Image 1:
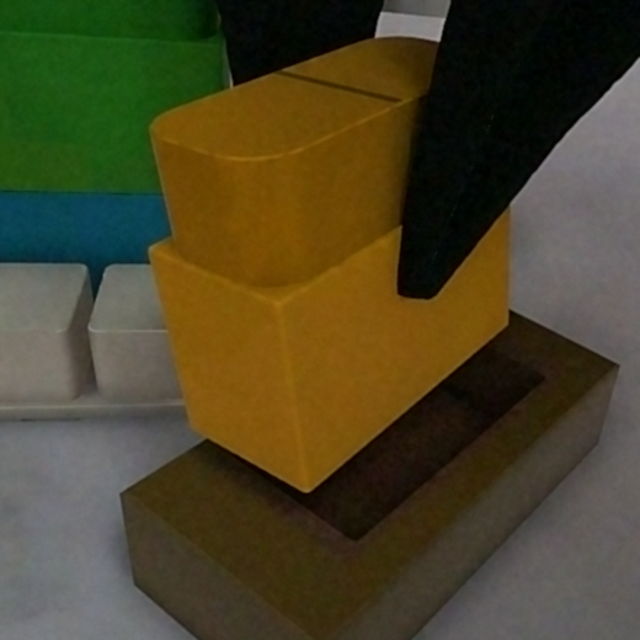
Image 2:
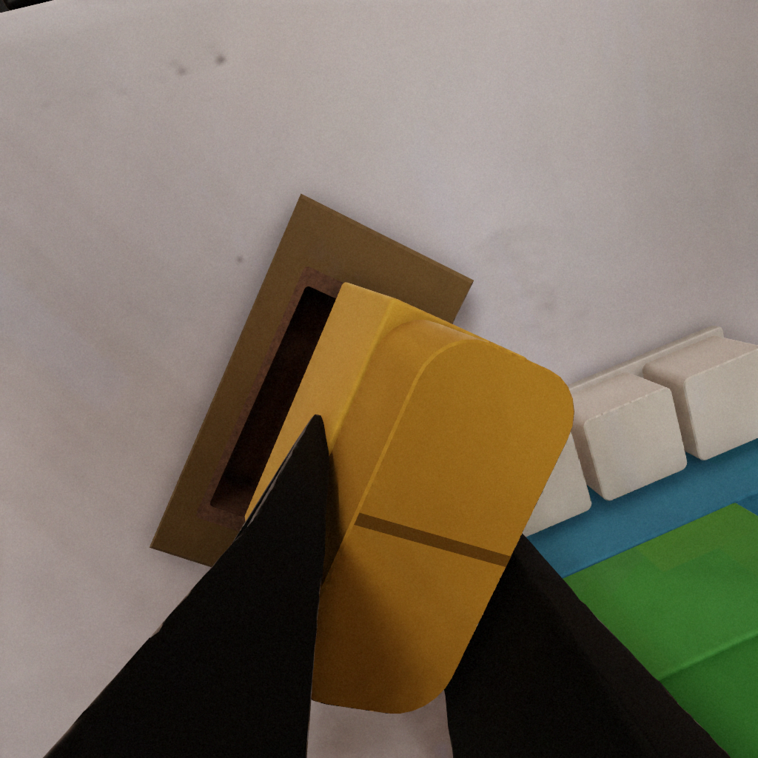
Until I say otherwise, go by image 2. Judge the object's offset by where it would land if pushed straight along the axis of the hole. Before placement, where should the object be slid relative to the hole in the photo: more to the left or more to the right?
It should be slid more to the left.

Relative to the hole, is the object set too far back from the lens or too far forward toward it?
Too far forward toward the lens, 1 mm.

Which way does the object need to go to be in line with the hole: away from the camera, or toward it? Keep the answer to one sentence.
It needs to go away from the camera.

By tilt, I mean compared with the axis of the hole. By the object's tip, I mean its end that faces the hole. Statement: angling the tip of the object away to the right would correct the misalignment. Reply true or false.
true

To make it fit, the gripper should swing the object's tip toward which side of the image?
Right
